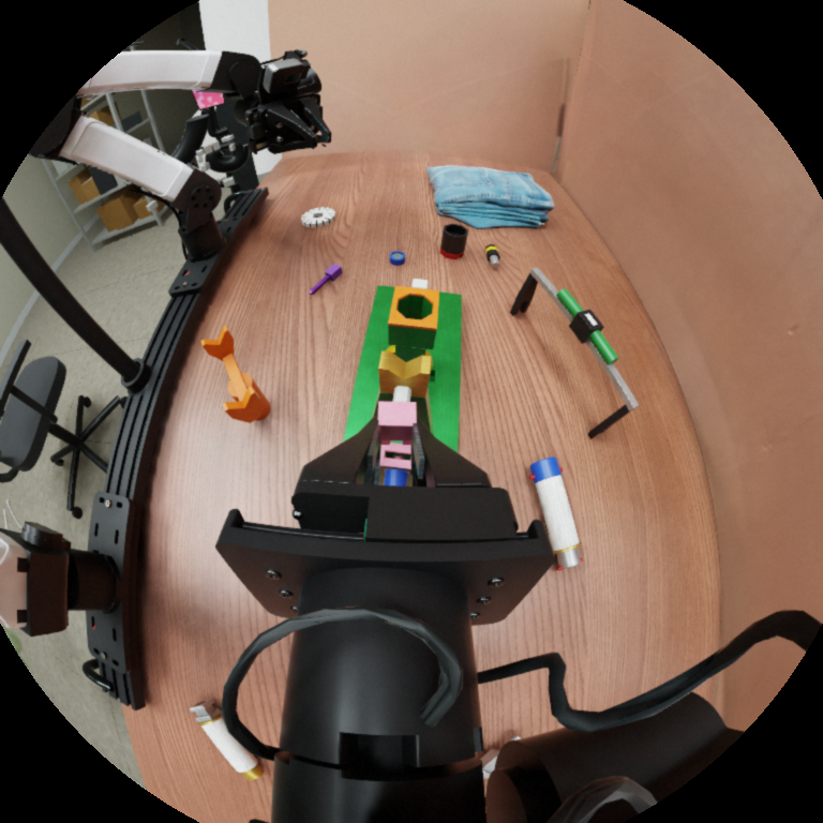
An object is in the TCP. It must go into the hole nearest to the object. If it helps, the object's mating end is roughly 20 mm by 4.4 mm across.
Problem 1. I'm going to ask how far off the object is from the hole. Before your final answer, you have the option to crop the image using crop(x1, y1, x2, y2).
crop(360, 390, 470, 500)
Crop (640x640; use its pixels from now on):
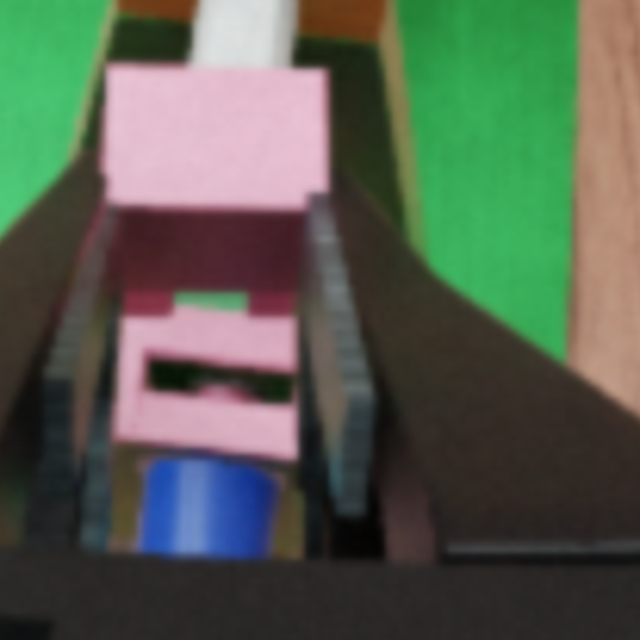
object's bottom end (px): (209, 306)
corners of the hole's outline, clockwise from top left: (147, 351), (298, 368), (294, 407), (142, 389)
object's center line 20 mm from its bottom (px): (211, 239)
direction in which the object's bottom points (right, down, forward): [-0.06, 0.43, 0.90]
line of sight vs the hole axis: 18 deg
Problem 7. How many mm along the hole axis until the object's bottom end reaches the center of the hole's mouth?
Can't tell exactly from this far: probably 32 to 59 mm. A closer look would settle it.
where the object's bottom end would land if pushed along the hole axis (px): (206, 426)
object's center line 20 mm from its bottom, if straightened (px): (211, 240)
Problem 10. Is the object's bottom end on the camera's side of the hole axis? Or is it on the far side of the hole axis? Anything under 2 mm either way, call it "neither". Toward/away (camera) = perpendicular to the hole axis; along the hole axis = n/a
camera's side
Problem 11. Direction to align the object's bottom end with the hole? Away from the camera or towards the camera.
away
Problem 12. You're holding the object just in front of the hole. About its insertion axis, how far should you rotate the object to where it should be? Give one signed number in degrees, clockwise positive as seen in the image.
+6°
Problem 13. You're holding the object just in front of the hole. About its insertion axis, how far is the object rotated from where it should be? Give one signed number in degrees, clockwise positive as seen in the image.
-6°
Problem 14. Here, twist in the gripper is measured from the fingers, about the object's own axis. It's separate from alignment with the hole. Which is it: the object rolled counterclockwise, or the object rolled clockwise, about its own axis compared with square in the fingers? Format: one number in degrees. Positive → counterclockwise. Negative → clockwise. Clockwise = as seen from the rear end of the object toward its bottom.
+1
